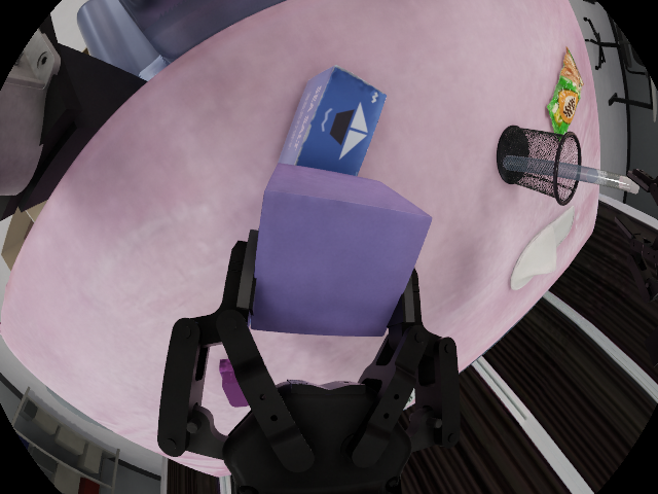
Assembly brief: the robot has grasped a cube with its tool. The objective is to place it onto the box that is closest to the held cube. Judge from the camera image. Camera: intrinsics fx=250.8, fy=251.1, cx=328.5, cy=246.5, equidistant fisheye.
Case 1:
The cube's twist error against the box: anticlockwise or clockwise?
The twist error is anticlockwise.
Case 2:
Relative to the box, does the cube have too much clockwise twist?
No.
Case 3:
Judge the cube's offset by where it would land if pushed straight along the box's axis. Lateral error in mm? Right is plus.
3.7 mm
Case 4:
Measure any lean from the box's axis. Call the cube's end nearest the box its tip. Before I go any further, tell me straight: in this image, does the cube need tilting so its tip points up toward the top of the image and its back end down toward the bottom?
No
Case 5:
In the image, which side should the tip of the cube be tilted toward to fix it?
Left
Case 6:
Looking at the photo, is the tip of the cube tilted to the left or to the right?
To the right.
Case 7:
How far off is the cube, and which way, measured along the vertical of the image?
1.9 mm toward the bottom
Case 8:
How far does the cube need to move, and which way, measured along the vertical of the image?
1.9 mm toward the top
